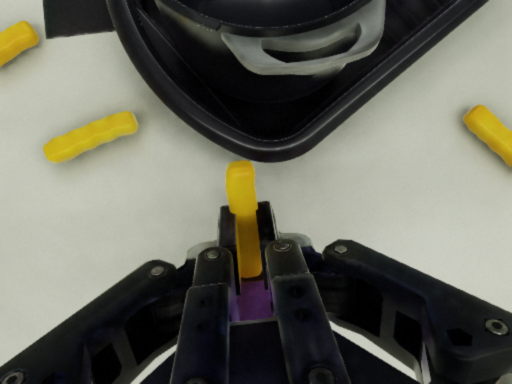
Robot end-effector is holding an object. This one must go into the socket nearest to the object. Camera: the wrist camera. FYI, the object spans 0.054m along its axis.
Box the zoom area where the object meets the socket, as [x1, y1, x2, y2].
[180, 170, 320, 310]
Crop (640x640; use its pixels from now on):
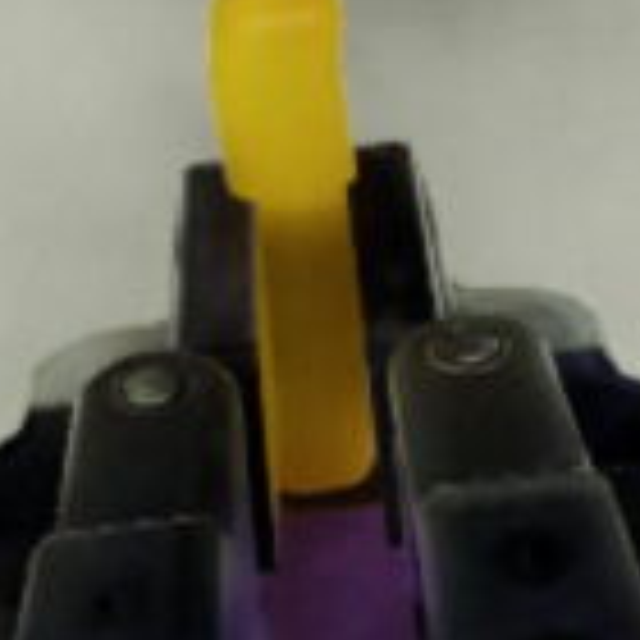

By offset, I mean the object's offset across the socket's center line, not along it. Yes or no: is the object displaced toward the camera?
Yes

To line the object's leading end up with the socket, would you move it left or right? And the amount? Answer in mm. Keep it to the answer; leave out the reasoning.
Right, 2 mm

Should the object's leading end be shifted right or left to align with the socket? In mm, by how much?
Right, 2 mm

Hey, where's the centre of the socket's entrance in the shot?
[334, 465]

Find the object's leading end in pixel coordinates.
[318, 470]

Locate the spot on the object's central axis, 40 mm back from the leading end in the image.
[283, 111]

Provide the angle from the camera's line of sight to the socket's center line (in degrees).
54.2 deg

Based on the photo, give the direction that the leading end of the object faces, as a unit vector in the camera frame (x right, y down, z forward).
[0.07, 0.91, 0.42]

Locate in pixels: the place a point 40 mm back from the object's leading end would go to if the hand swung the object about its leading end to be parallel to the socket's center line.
[285, 111]

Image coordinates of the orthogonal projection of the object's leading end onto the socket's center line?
[332, 443]

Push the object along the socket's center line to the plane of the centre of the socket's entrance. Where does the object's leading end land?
[320, 492]
